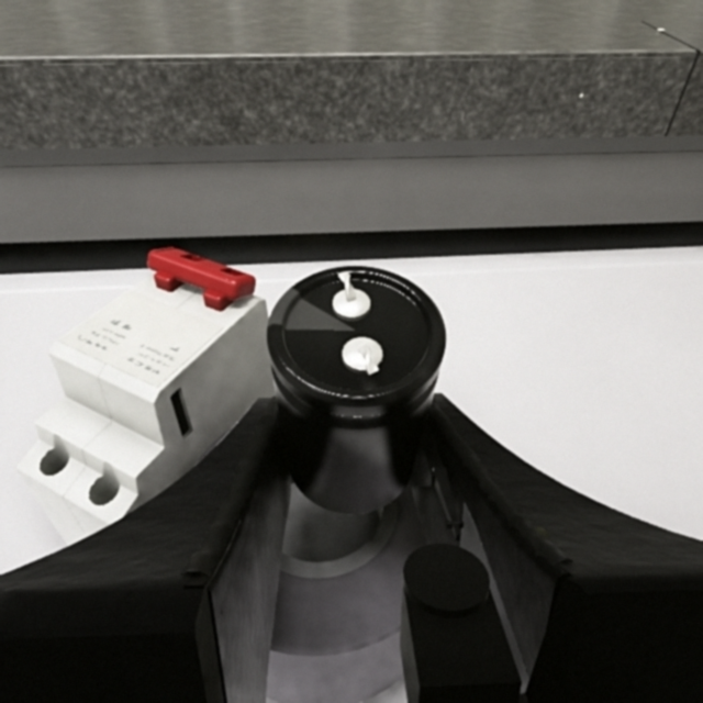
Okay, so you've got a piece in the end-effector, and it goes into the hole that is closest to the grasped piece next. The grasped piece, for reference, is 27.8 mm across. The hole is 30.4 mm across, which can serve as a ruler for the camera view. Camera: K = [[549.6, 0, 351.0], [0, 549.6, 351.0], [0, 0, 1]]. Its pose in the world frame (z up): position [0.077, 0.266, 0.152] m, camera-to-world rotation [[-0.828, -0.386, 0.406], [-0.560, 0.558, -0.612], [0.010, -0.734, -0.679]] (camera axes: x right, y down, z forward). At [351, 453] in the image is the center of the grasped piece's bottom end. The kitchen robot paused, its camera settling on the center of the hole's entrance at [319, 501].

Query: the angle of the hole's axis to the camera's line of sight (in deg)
32°
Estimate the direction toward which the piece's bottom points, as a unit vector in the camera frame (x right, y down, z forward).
[-0.02, 0.60, 0.80]
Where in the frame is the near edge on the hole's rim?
[319, 562]
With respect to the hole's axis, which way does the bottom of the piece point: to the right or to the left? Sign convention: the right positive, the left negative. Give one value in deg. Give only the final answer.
0
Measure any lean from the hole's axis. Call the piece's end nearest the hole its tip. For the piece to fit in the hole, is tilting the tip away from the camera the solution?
No
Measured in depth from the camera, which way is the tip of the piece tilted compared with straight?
Away from the camera
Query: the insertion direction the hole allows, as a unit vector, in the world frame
[0.00, 0.00, -1.00]
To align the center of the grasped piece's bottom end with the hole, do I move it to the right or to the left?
Left
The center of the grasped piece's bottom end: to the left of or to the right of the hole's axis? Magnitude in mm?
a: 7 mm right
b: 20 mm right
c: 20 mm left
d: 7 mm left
a
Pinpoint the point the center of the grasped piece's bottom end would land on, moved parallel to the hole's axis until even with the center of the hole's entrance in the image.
[350, 500]
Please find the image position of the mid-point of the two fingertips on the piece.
[350, 431]
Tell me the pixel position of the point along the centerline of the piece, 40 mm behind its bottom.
[356, 342]
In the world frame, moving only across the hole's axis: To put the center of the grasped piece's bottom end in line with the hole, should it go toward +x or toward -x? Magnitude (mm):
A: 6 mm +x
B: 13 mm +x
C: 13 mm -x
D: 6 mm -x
A
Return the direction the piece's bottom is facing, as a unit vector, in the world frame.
[0.11, -0.15, -0.98]
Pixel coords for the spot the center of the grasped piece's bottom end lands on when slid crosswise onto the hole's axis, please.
[317, 454]
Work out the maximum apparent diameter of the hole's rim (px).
127 px
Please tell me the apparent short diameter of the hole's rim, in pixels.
111 px
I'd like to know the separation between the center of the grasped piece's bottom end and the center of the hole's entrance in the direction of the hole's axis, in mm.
19 mm
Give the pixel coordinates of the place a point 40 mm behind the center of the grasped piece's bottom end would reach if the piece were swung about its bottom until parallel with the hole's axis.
[353, 309]
